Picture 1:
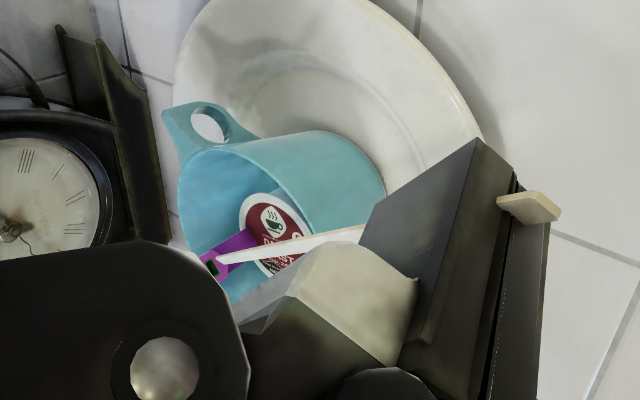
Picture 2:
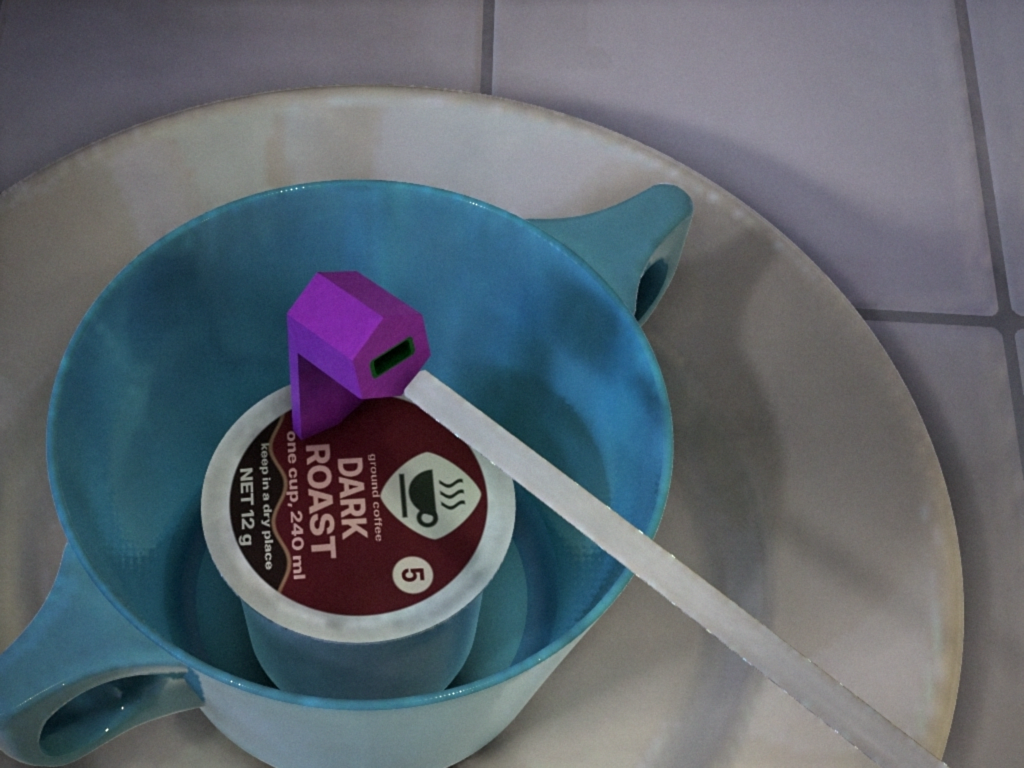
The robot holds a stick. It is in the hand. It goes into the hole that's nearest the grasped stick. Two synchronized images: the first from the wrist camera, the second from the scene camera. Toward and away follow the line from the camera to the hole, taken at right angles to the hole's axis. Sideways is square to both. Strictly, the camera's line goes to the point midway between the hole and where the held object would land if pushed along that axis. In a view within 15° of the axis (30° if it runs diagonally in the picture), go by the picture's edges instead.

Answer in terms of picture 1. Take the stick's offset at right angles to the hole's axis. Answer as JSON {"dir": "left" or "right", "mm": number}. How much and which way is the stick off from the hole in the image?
{"dir": "right", "mm": 2.9}

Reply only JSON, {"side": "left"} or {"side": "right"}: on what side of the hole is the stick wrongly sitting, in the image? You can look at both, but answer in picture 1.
{"side": "right"}

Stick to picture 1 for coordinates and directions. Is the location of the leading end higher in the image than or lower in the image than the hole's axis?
higher

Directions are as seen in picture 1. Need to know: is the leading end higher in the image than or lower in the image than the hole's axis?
higher

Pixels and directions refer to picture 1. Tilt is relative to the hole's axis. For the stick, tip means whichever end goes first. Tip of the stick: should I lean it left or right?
Right.

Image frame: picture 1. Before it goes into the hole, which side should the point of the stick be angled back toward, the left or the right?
It should be angled back toward the right.

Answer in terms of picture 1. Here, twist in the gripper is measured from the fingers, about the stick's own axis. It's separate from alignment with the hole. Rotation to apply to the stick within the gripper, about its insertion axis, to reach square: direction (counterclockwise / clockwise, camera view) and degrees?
clockwise, 5°

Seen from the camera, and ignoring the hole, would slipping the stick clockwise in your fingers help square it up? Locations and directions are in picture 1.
Yes

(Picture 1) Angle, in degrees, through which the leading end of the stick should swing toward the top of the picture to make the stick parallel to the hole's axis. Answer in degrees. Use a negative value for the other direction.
-1

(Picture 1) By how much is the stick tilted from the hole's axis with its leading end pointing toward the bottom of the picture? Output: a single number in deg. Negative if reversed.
-1

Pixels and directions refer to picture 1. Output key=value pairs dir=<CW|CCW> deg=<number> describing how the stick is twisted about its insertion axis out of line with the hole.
dir=CCW deg=27

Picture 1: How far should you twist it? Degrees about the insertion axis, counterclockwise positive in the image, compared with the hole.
-27
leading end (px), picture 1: (220, 260)
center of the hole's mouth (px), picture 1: (212, 268)
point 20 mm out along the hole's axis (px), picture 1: (220, 266)
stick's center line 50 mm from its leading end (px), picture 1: (252, 255)
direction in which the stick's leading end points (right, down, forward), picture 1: [-0.38, 0.14, 0.92]
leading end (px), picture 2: (414, 382)
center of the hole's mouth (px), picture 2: (392, 357)
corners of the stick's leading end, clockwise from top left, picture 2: (422, 367), (426, 371), (405, 396), (401, 393)
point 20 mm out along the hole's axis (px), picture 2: (479, 418)
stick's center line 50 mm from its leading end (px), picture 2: (640, 559)
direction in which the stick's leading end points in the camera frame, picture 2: [-0.62, -0.46, 0.63]
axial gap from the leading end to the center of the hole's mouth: 2.6 mm
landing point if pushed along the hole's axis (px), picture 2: (403, 374)
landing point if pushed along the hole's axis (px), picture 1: (219, 260)
